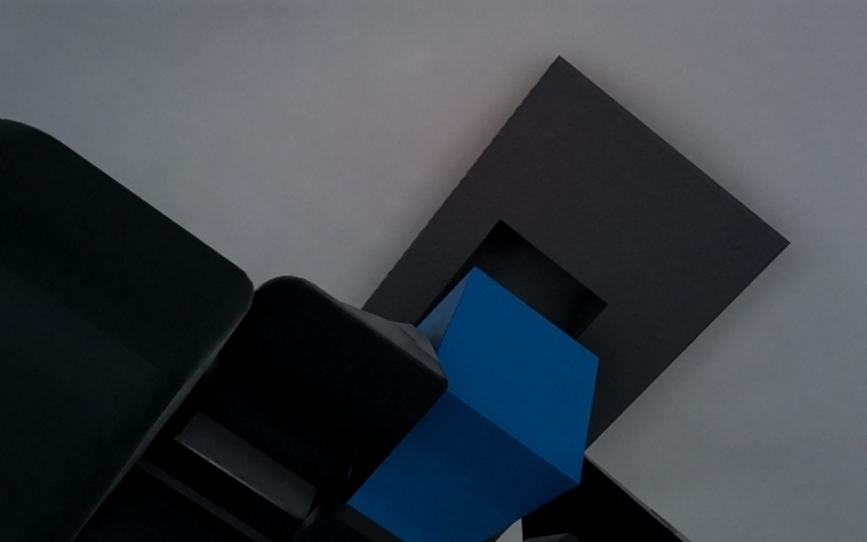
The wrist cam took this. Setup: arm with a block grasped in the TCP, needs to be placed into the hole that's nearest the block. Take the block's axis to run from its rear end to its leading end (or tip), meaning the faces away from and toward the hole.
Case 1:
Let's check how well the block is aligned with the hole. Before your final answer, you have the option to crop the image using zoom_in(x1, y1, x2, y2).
zoom_in(260, 52, 750, 542)
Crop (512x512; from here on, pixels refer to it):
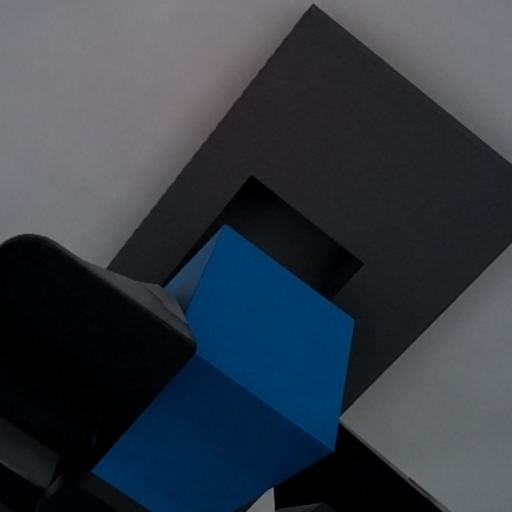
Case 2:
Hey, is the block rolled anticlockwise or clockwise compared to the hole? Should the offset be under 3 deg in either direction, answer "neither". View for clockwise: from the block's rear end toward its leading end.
neither
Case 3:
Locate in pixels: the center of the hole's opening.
(219, 321)
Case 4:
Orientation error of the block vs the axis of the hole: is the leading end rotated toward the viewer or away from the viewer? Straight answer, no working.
Toward
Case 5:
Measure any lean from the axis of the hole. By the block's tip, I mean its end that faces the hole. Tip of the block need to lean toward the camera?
No
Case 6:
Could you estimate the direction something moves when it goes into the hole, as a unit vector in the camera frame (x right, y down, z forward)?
[0.13, -0.26, 0.96]
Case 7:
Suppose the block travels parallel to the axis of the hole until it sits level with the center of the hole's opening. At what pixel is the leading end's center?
(207, 324)
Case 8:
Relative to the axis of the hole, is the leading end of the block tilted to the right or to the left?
Right
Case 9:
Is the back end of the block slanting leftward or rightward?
It slants leftward.
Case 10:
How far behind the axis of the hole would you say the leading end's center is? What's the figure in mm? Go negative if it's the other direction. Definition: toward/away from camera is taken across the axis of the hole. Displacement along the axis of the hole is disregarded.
1.7
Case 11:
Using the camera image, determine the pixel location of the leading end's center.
(200, 351)
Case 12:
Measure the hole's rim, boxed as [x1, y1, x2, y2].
[88, 174, 364, 451]
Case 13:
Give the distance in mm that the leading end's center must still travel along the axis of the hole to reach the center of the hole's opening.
19.8 mm
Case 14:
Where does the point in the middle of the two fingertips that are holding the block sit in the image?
(230, 352)
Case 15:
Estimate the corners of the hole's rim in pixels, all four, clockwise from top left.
(251, 174), (364, 263), (191, 451), (88, 373)
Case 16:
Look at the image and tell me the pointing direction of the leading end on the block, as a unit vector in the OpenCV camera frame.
[0.29, -0.56, 0.78]
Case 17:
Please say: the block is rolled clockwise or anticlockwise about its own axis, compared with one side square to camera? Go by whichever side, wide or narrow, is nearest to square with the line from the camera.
Clockwise
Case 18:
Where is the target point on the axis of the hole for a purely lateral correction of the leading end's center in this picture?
(214, 349)
